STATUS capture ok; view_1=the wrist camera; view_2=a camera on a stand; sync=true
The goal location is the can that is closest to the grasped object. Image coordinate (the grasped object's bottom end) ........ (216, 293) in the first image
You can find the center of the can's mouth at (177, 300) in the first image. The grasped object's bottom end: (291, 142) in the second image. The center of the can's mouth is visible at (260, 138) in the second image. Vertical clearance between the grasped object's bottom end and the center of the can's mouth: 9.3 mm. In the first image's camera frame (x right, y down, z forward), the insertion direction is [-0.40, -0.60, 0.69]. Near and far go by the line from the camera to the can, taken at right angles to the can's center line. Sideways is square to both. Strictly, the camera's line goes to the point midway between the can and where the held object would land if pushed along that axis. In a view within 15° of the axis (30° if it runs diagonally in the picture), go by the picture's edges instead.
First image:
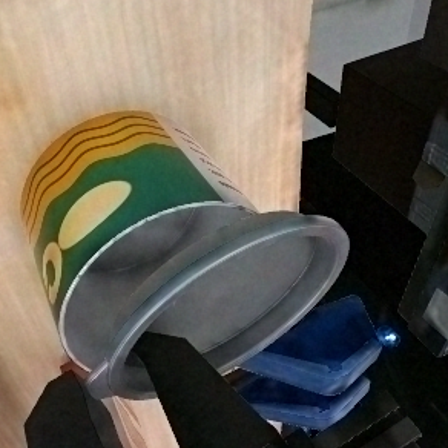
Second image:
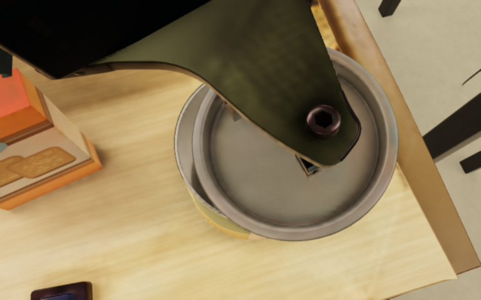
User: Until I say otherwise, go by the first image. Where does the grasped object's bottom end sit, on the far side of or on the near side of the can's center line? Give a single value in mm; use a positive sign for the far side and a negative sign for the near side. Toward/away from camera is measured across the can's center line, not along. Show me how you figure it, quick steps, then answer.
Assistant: The first image: leading end at (216, 293), can at (177, 300)
The second image: leading end at (291, 142), can at (260, 138)
Let g be the gap along the axis, d the offset away from the first image's camera, and s the offset to the right in the first image
s ≈ 9.5 mm
In the first image it looks 3.5 mm out along the axis: 0.79 g + 0.61 d - 0.03 s = 3.5
In the second image it looks 0.9 mm out along the axis: 0.37 g - 0.65 d - 0.66 s = 0.9
Solving: g = 9.2 mm, d = -5.8 mm
Final answer: -5.8
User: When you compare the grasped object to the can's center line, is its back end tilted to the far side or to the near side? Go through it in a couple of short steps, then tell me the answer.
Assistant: If it were straight, the grasped object would be seen about 54° from end-on
It's seen about 67° from end-on
Its back end leans 67 - 54 = 13° to the far side, so its leading end points to the near side
Final answer: Far side
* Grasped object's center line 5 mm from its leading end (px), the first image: (226, 309)
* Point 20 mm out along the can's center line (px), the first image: (210, 357)
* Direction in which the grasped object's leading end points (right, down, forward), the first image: [-0.47, -0.72, 0.51]
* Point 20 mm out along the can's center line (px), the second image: (264, 116)
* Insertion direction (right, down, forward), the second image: [-0.02, 0.33, 0.94]
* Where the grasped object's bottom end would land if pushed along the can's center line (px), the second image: (287, 151)
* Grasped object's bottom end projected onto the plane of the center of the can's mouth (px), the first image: (200, 269)
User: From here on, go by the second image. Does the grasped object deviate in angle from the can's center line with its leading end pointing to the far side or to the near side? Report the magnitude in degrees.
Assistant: 11 degrees to the far side
